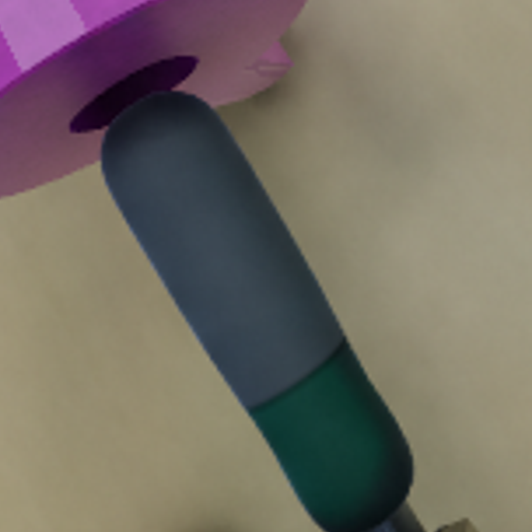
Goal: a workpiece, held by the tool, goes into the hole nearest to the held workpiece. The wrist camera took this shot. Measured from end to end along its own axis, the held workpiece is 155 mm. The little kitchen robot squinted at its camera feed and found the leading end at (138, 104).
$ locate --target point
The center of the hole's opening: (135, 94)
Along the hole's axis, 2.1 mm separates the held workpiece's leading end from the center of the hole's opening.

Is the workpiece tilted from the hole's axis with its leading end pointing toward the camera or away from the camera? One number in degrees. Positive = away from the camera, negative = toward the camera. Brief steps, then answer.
If it were straight, the workpiece would be seen about 76° from end-on
It's seen about 77° from end-on
Its back end leans 77 - 76 = 1° away from the camera, so its leading end points toward the camera
Answer: -1

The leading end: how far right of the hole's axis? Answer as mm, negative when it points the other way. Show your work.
Leading end at (138, 104), hole at (135, 94)
Gap along the axis ≈ 2.1 mm
Pushed straight in, it lands at (132, 93)
Its miss has a component of 2.4 px left
Scale that way ≈ 5.77 px/mm
Offset = 2.4 / 5.77 = 0.4 mm
Answer: -0.4
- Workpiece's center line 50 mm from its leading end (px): (299, 382)
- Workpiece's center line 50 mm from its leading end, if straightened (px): (295, 386)
